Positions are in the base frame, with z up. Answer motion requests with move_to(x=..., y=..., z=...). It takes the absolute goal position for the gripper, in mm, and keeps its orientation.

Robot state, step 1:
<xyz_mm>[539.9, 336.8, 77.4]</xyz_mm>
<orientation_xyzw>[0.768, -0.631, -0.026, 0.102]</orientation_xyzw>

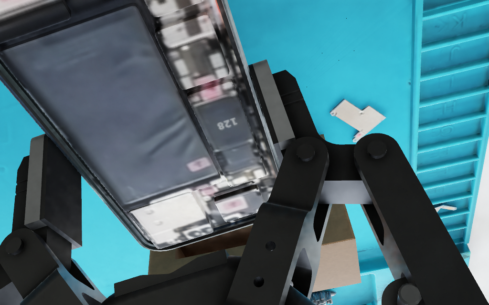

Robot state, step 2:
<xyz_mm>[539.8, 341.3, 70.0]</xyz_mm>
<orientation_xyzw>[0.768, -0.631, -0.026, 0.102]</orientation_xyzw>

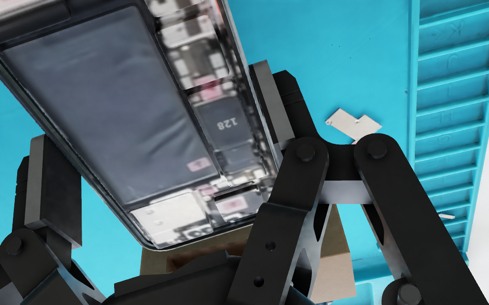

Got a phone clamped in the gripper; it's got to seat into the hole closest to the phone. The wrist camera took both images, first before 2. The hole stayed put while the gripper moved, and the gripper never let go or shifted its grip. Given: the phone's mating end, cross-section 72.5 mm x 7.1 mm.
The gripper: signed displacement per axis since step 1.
[-0.1, 4.5, -7.4]

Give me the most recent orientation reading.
[0.768, -0.631, -0.026, 0.102]
